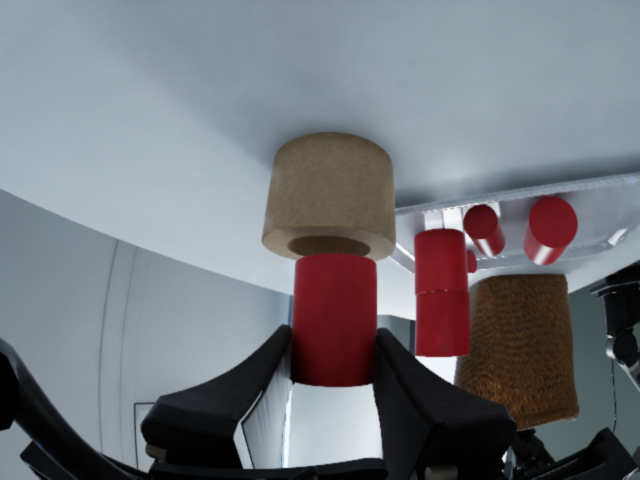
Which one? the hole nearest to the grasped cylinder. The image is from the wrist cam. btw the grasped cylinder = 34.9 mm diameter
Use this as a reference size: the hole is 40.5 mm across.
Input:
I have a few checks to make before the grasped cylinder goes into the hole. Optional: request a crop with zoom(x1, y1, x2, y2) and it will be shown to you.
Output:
zoom(190, 150, 440, 400)
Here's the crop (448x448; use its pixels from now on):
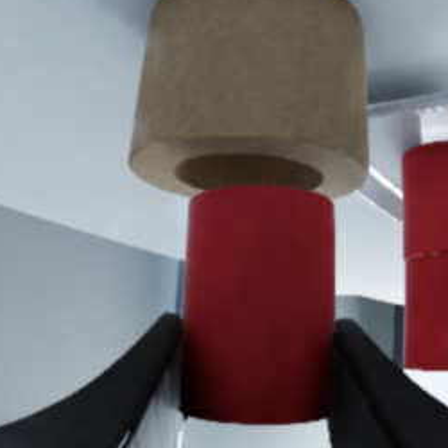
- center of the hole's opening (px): (248, 178)
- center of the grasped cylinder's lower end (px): (261, 205)
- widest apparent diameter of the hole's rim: 150 px
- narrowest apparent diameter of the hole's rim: 43 px
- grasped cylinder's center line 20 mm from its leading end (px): (259, 288)
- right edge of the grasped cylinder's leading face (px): (333, 206)
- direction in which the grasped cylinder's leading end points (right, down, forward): [0.03, -0.94, 0.33]
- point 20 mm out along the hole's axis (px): (243, 251)
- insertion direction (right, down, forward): [0.06, -0.95, 0.31]
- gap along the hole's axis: 0.0104 m
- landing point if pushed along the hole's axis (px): (263, 164)
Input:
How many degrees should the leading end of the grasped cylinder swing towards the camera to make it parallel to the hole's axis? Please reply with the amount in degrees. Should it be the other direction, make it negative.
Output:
1
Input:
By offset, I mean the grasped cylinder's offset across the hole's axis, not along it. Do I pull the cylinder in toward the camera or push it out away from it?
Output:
Push it out away from the camera, 13.0 mm.
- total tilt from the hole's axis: 2°
